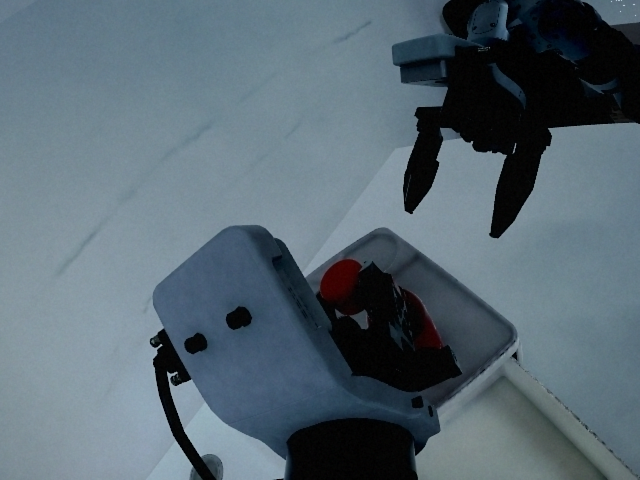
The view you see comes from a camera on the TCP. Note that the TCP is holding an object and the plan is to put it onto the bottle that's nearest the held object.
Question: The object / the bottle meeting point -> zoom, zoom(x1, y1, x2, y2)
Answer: zoom(280, 250, 390, 360)
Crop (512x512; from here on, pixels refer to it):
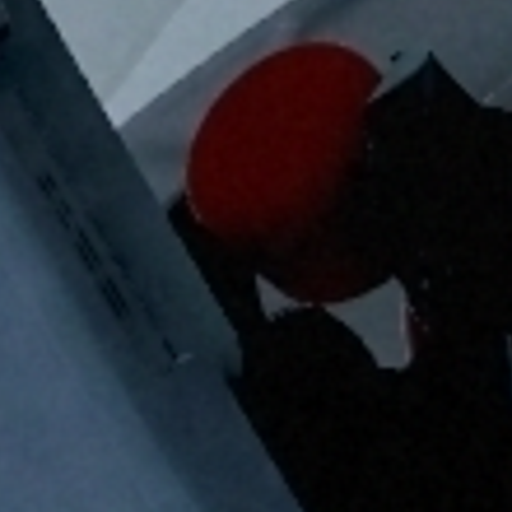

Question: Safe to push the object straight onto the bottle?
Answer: No. Tilt the object's upper end 7 deg to the right and 2 deg further from the camera, pivoting on its bottom. Shift the object 13.7 mm to the right. Then guide it straight on.
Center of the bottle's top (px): (447, 168)
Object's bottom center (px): (354, 208)
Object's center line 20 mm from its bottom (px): (271, 129)
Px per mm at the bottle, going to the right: 7.2
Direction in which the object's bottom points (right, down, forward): [0.60, 0.61, 0.52]
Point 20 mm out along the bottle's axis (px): (385, 72)
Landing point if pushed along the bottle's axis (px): (367, 226)
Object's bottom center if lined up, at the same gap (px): (435, 149)
